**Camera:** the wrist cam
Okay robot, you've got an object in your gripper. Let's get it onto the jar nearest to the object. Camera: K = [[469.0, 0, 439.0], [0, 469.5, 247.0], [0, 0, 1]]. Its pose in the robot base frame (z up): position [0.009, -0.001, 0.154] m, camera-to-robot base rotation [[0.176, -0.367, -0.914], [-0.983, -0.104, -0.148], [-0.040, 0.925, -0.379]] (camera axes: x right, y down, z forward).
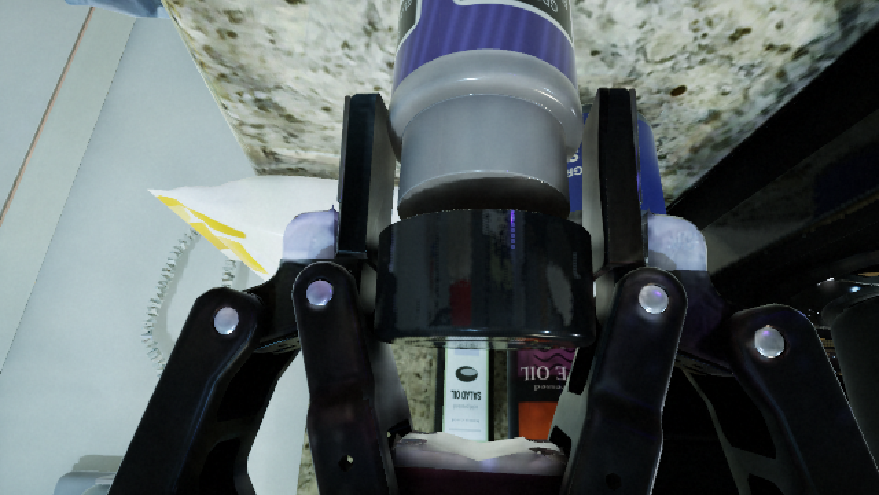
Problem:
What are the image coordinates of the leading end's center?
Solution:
x=482, y=243
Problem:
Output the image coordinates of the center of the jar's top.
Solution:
x=482, y=216
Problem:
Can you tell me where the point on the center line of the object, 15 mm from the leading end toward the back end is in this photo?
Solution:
x=482, y=312
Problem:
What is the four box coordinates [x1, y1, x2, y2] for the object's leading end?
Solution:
[378, 208, 590, 265]
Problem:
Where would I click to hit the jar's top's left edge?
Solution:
x=397, y=216
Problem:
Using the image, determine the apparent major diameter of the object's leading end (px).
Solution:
212
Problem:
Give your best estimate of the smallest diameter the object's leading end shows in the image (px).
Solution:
57
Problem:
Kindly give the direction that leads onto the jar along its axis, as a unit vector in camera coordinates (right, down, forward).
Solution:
[0.04, -0.92, 0.38]
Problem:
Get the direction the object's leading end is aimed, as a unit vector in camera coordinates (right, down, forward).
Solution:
[0.02, -0.97, 0.25]
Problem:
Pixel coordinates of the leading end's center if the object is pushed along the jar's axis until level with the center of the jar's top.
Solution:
x=482, y=212
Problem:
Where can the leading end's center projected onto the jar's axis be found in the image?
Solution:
x=481, y=247
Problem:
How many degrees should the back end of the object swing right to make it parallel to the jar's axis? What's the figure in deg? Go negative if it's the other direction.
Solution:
-0.3
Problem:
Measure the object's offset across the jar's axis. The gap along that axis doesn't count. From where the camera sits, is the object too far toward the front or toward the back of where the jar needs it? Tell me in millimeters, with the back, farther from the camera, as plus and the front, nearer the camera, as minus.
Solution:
-2.3 mm
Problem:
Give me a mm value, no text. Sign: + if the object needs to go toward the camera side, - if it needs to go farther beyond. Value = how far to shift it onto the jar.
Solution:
-2.3
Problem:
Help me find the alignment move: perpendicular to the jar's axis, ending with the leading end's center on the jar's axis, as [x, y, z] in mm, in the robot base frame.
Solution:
[-2.3, -0.5, 0.0]
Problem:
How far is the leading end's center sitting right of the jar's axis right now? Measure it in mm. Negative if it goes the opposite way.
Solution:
0.1
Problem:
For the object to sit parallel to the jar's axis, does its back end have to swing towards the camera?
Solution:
yes
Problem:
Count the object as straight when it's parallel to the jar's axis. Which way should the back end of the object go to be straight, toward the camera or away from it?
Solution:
Toward the camera, by 7.6°.
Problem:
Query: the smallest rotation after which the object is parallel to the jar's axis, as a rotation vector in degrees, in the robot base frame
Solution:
[-2, 7, 0]
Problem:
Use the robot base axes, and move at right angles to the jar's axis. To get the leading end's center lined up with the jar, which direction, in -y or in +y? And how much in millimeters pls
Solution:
0.5 mm -y
